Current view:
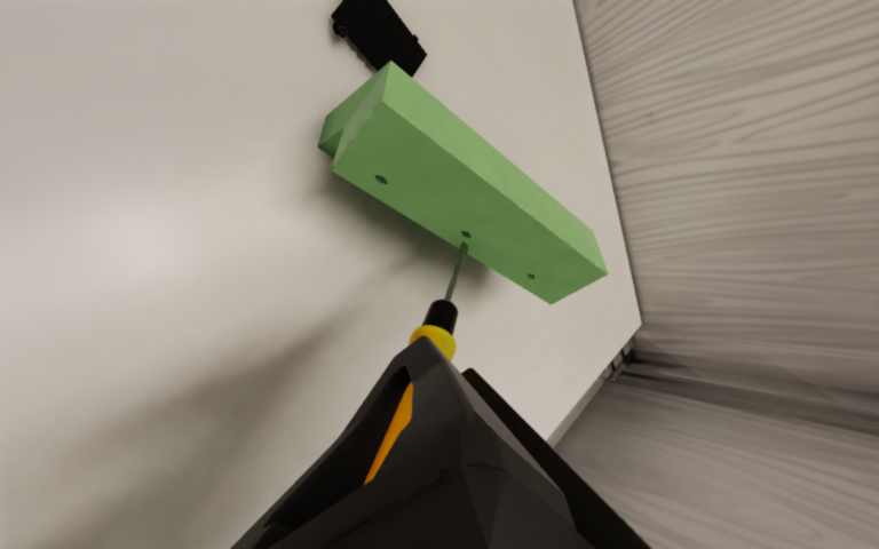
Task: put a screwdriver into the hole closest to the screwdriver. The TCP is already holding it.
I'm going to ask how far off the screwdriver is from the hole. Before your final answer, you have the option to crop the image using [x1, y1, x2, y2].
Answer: [400, 200, 520, 320]
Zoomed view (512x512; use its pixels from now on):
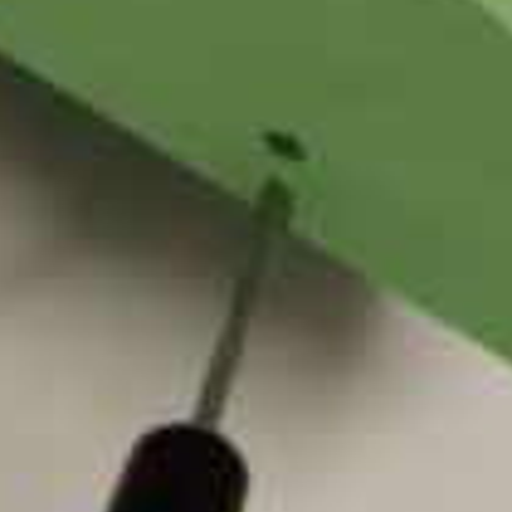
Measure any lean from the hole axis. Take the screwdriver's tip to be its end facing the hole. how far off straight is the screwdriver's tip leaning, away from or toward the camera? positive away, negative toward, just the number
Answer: +13°
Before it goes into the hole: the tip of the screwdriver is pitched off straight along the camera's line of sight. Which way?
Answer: Away from the lens
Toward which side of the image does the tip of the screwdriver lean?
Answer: Right
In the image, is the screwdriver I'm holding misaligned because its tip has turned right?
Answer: Yes
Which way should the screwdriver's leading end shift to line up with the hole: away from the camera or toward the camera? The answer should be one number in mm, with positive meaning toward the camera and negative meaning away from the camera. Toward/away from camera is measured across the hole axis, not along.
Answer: 0.2
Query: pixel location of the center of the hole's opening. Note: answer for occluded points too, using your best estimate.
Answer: (283, 146)
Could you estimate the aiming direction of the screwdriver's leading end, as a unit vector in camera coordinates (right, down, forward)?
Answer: [0.23, -0.61, 0.76]
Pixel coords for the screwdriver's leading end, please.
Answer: (282, 187)
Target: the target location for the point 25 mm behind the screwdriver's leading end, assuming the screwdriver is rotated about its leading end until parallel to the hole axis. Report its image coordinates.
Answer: (292, 353)
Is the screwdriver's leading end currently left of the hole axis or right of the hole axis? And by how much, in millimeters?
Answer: left, 0.4 mm
